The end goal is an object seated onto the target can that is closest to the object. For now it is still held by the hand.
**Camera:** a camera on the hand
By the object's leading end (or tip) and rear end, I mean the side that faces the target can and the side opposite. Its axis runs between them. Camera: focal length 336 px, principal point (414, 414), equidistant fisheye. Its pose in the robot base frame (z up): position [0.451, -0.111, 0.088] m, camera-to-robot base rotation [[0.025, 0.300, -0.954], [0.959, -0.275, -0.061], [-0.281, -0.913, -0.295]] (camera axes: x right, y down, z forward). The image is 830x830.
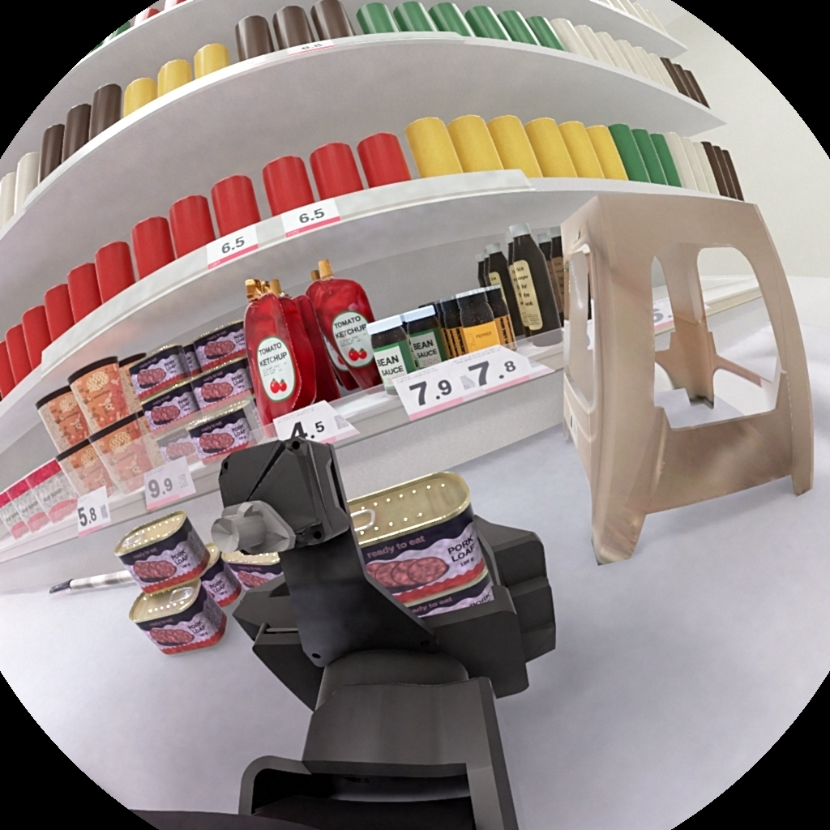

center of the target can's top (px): (418, 570)
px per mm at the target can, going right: 1.4
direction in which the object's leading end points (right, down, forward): [0.30, 0.92, 0.26]
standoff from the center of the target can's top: 1.9 mm
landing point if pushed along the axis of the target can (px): (418, 577)
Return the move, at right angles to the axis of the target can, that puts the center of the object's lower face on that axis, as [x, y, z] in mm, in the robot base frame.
[-6.6, 0.9, 0.0]
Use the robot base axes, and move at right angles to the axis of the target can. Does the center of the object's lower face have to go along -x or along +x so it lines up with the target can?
-x
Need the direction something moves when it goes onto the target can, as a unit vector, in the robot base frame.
[0.00, 0.00, -1.00]
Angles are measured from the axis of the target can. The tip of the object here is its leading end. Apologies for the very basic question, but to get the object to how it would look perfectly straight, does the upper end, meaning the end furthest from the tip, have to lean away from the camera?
No
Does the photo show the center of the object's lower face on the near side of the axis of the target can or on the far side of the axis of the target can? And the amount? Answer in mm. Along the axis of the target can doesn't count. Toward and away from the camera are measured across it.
near side, 6.2 mm
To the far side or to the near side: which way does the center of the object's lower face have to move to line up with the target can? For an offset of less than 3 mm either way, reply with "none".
far side
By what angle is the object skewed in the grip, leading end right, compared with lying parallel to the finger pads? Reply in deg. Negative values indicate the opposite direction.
0.6
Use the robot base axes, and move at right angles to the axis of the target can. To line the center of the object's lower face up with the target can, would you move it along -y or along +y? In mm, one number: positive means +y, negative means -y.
0.9
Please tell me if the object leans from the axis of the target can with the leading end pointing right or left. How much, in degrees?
right, 0.6°
